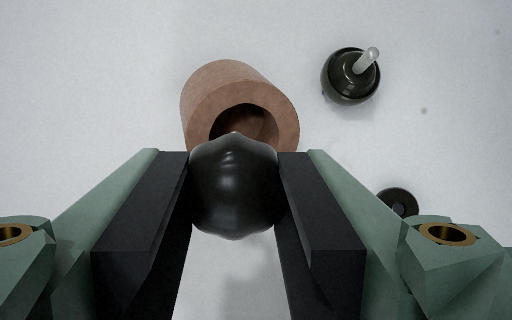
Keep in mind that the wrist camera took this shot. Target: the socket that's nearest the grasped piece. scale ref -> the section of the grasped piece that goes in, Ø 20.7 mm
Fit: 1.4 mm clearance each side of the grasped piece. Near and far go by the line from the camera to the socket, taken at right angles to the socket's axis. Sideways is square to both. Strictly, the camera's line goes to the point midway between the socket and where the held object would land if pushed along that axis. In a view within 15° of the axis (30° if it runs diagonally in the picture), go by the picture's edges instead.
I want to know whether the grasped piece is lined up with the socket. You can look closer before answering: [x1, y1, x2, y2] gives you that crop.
[140, 50, 330, 240]
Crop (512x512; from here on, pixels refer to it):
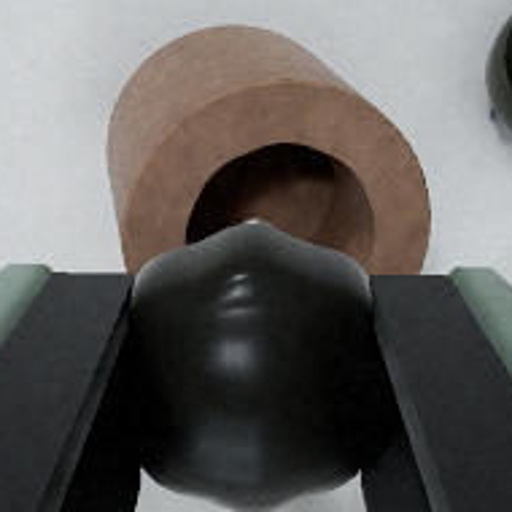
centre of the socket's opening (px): (281,237)
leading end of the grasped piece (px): (255,241)
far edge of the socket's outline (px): (322,313)
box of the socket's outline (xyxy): [184, 142, 375, 326]
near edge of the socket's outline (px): (237,154)
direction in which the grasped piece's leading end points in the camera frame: [-0.04, -0.48, 0.88]
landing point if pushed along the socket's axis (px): (245,223)

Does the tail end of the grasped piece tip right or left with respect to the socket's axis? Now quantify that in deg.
left, 12 deg

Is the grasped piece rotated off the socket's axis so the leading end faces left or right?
right

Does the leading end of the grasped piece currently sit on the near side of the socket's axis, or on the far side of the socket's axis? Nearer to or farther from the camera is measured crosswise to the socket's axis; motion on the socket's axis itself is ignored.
near side

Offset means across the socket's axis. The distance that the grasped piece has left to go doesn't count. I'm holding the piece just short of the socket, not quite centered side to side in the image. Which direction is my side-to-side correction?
Rightward.
